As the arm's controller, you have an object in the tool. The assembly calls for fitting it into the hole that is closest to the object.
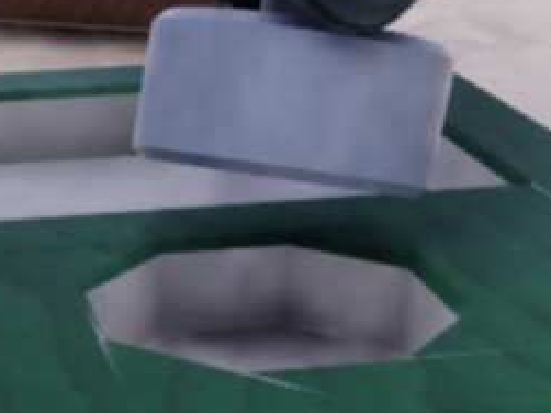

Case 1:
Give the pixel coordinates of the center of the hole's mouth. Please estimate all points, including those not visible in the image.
[267, 294]
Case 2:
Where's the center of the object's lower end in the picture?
[277, 178]
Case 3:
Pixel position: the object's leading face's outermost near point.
[283, 179]
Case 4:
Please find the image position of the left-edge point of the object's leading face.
[131, 156]
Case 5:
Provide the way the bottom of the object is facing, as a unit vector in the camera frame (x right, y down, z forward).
[-0.14, 0.96, 0.22]
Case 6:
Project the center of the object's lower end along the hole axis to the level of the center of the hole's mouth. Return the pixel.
[273, 251]
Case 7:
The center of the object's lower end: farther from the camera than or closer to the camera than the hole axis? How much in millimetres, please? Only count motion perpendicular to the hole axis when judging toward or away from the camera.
farther, 11.0 mm
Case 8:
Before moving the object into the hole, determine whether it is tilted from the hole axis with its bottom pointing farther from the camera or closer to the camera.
closer
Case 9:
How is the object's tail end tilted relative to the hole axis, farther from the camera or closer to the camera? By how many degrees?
farther, 17°
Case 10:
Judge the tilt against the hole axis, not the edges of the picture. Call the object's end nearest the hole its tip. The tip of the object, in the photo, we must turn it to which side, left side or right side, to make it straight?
right
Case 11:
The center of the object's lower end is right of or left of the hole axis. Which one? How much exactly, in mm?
right, 0.4 mm
